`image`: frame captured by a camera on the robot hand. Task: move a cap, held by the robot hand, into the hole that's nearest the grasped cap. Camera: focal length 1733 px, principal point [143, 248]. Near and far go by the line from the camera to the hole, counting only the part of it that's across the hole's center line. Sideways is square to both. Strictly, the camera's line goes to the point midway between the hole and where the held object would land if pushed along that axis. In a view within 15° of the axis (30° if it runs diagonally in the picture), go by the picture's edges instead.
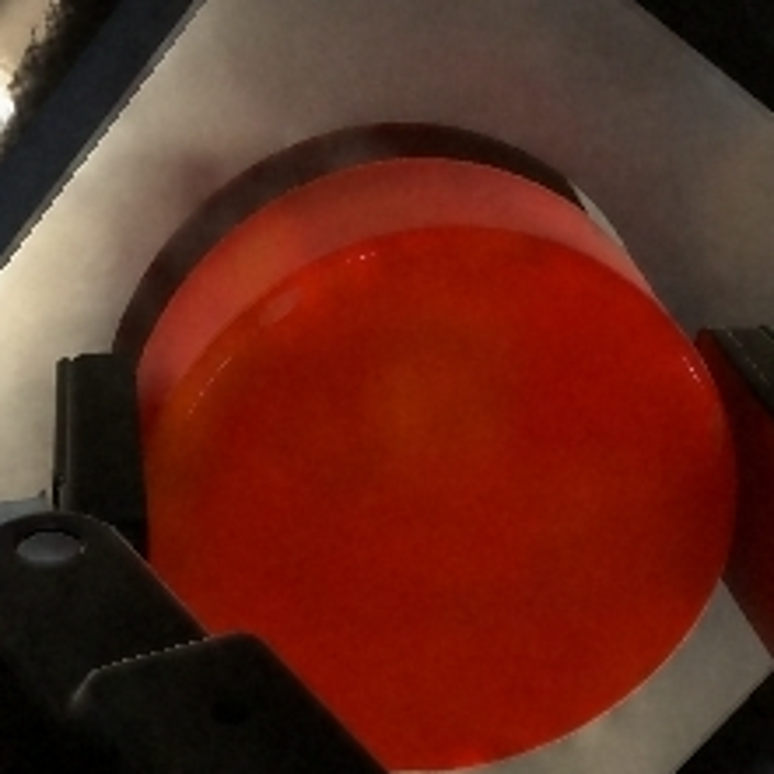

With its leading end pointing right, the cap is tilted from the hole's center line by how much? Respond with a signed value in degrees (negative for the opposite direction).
2
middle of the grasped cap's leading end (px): [397, 420]
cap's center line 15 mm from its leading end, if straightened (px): [429, 486]
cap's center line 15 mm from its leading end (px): [423, 487]
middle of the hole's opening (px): [378, 392]
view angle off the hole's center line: 26 degrees
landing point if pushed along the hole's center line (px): [394, 413]
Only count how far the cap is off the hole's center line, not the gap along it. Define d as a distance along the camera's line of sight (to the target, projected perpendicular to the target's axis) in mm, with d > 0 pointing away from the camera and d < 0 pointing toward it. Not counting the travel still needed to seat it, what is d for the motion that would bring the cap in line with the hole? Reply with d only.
-3
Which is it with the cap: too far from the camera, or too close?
Too far from the camera, 3 mm.
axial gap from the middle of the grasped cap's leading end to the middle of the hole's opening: 2 mm
